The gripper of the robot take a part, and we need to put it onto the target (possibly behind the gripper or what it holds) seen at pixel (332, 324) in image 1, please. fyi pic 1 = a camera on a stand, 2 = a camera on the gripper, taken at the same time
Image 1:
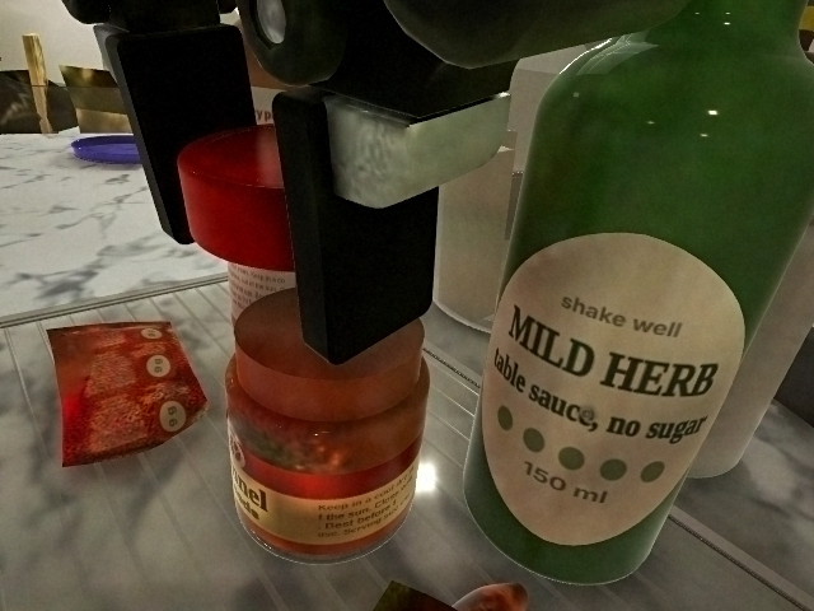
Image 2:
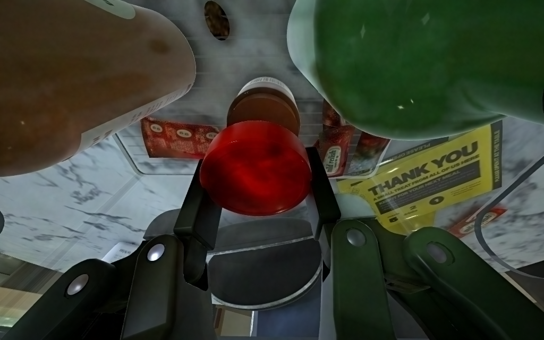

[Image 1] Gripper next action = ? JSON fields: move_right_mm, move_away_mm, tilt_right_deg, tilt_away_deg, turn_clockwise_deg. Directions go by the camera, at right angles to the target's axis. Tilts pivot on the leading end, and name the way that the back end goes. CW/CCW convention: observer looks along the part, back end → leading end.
{"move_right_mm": 3.3, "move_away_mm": 1.6, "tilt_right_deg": 4, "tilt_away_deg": 4, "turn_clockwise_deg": 0}
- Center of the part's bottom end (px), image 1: [317, 217]
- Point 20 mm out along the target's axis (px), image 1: [334, 235]
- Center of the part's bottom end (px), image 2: [258, 165]
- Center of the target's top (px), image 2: [262, 135]
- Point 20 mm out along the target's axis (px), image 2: [259, 154]
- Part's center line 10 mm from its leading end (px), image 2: [257, 182]
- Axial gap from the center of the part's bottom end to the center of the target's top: 24.0 mm
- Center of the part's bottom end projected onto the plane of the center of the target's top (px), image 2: [261, 141]
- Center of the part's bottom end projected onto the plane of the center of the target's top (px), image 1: [316, 328]
